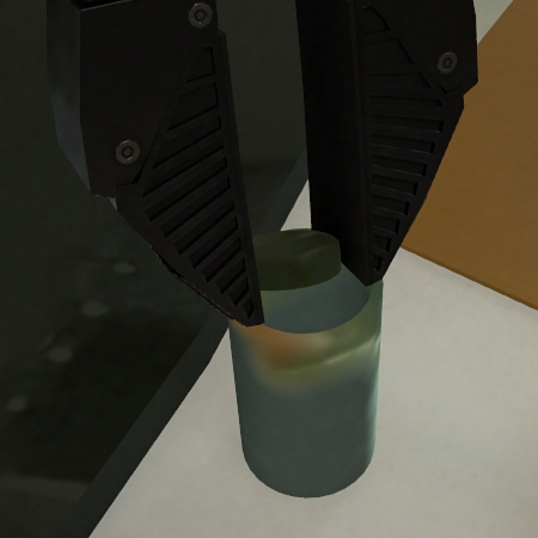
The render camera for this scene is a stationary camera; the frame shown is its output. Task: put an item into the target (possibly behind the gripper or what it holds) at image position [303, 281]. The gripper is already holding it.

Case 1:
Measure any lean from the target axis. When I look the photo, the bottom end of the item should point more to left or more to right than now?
left
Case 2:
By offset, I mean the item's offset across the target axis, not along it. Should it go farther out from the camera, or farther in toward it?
Farther out from the camera, 4 mm.
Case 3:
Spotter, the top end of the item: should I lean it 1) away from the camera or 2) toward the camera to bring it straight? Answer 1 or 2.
2
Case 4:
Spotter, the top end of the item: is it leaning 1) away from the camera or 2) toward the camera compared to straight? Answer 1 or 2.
1
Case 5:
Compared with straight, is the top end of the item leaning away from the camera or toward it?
Away
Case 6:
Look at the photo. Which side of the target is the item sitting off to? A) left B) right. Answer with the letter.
A
